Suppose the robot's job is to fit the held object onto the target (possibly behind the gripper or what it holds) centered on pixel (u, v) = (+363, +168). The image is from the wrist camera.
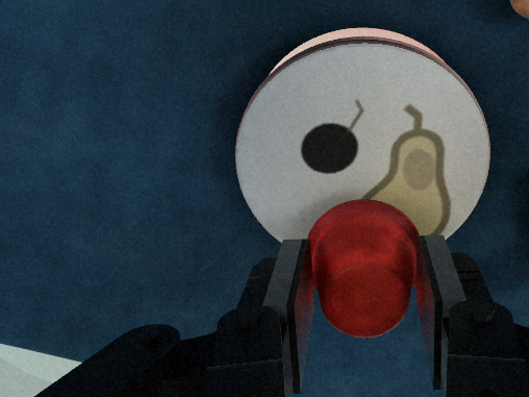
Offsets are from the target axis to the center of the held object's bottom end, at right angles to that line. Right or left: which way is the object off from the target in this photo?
It's off to the left.

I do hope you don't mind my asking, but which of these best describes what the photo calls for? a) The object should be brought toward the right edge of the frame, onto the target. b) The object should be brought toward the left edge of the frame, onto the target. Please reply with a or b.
a

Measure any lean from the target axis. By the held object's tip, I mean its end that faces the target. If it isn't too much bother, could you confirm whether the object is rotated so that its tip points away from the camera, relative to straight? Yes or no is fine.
Yes

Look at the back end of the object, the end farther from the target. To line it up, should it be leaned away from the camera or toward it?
Away

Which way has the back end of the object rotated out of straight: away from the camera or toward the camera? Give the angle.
Toward the camera, 11°

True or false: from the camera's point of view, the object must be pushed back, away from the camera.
False

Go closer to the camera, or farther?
Closer.
